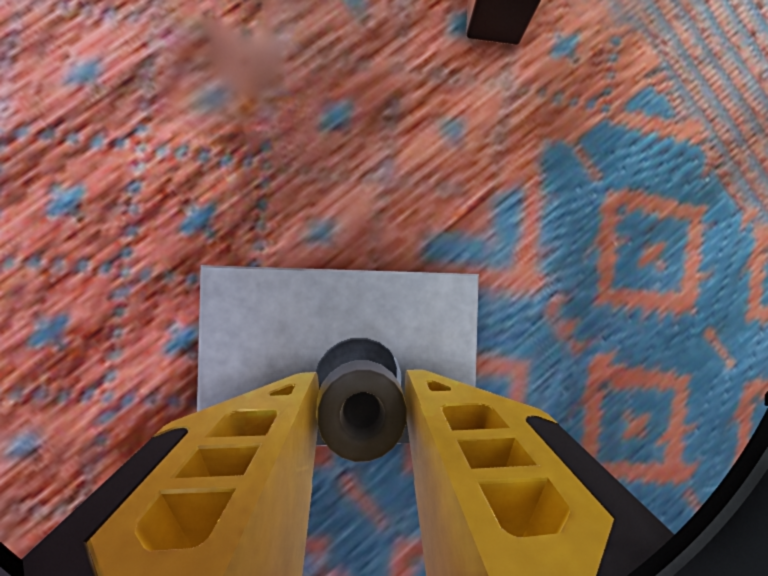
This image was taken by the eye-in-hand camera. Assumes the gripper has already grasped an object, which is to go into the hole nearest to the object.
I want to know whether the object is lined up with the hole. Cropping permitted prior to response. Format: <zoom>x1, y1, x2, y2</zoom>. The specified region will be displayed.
<zoom>270, 280, 470, 480</zoom>
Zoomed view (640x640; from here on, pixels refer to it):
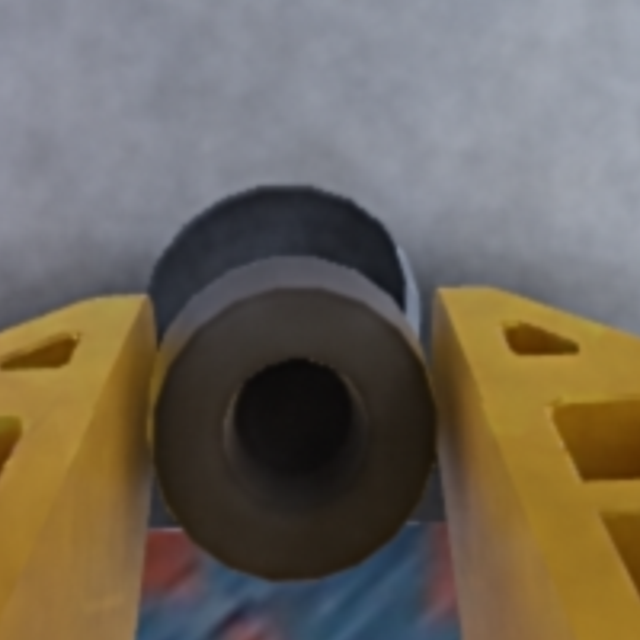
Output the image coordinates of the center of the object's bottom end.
(289, 395)
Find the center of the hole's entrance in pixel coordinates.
(282, 323)
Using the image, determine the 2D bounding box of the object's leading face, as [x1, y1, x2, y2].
[149, 255, 426, 539]
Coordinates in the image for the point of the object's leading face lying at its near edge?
(264, 256)
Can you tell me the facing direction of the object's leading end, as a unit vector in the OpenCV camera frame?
[-0.11, 0.09, 0.99]
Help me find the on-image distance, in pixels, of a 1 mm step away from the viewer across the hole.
10.5
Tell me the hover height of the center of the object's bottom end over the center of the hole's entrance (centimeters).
0.30 cm
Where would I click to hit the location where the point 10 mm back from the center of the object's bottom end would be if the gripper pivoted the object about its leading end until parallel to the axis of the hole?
(296, 435)
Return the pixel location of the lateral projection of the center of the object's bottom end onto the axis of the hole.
(284, 332)
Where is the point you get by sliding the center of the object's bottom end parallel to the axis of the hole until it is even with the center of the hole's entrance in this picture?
(288, 385)
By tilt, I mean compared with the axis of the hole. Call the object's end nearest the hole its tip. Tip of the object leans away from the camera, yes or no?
Yes
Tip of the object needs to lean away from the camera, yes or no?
No
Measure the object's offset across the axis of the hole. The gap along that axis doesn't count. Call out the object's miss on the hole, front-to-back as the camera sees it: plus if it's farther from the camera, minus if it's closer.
+5.8 mm
